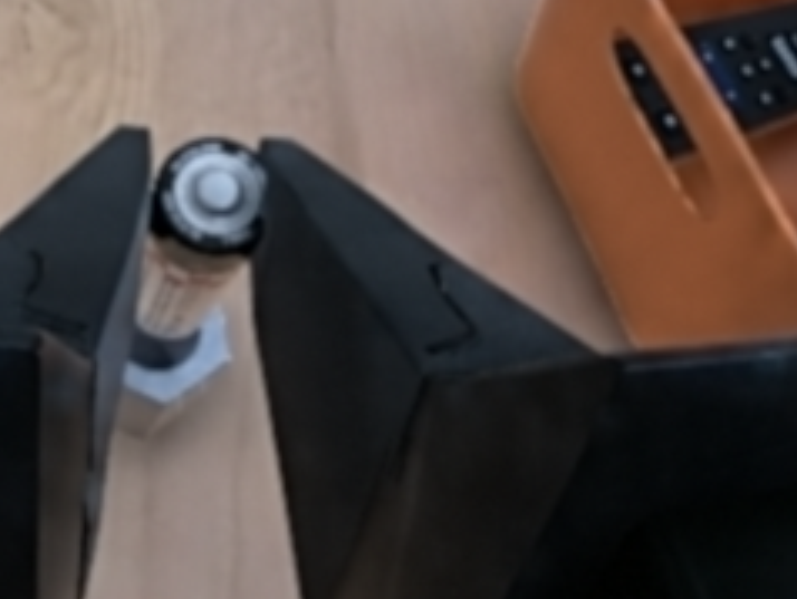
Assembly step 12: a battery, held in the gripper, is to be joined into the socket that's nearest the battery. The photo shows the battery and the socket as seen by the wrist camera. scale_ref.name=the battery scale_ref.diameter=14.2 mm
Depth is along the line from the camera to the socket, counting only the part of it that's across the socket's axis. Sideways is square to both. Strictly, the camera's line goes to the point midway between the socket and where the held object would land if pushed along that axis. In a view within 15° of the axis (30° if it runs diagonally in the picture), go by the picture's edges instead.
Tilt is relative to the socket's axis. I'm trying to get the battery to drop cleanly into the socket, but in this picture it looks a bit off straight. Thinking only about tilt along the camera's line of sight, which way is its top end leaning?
Toward the camera

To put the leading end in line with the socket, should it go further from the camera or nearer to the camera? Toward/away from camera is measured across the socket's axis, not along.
Further

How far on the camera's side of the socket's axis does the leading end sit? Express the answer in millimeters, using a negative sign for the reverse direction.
3
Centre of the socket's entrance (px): (156, 328)
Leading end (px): (169, 296)
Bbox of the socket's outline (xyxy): [111, 287, 201, 371]
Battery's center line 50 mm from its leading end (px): (218, 189)
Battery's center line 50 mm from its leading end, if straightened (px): (238, 145)
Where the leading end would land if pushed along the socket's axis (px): (148, 340)
